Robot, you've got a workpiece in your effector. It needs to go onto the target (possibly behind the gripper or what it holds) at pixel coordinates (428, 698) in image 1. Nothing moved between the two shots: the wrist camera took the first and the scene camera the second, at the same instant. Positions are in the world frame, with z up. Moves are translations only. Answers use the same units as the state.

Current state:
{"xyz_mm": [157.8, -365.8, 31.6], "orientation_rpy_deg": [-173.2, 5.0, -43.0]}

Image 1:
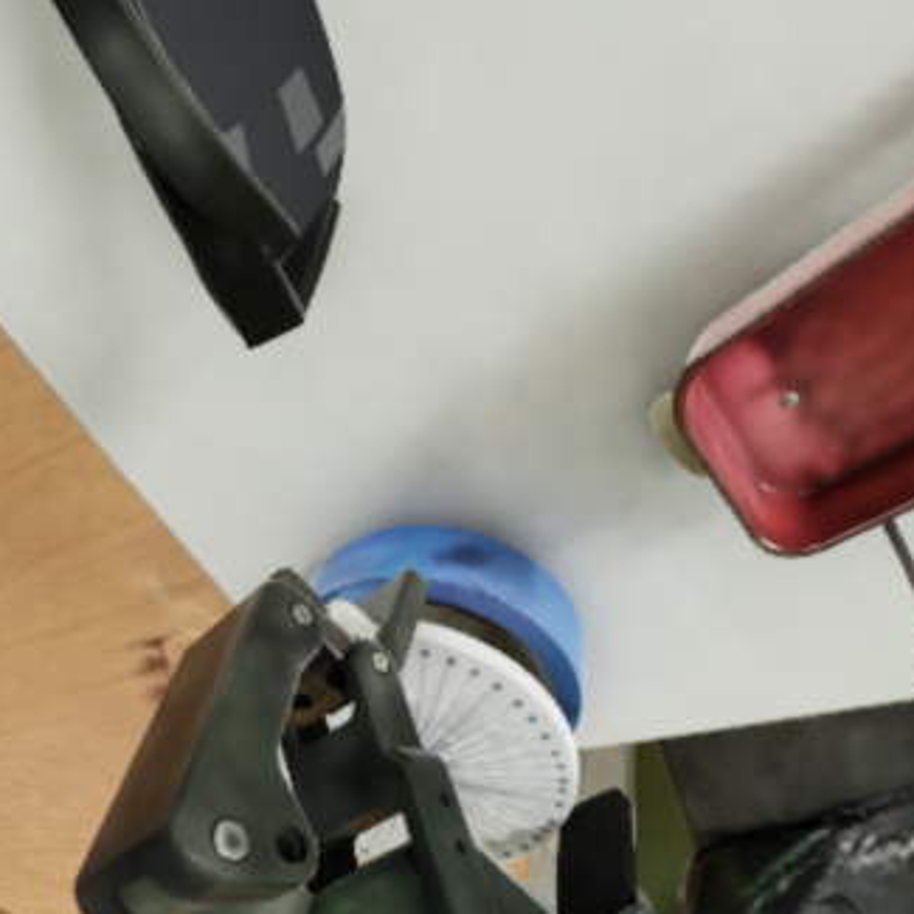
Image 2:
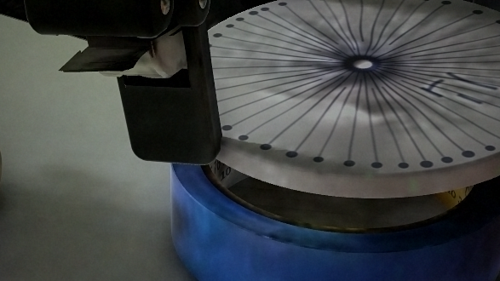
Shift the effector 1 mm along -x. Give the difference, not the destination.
[-1.0, 0.0, 0.0]
